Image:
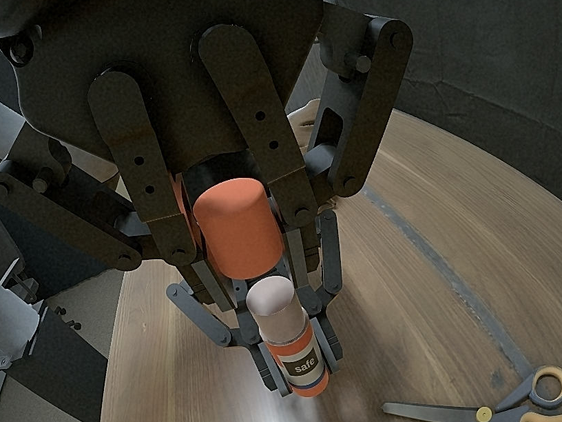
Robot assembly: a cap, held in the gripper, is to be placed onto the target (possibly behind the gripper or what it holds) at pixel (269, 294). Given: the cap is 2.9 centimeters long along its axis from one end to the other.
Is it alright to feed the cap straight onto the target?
Not yet. Swing the cap's back end 4 deg left, pivoting on its leading end. Shift the cap 2.2 mm to the far side. Then slide it straight on.
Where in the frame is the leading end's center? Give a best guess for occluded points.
[249, 255]
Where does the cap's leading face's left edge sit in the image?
[219, 268]
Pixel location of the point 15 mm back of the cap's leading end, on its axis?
[238, 226]
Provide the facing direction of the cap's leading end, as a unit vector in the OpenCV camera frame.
[0.32, 0.72, 0.62]
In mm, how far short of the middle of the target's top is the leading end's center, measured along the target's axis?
27.8 mm
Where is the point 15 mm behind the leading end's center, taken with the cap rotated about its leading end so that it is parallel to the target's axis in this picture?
[236, 226]
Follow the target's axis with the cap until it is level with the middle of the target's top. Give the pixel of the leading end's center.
[270, 297]
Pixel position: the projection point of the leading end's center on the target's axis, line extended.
[249, 251]
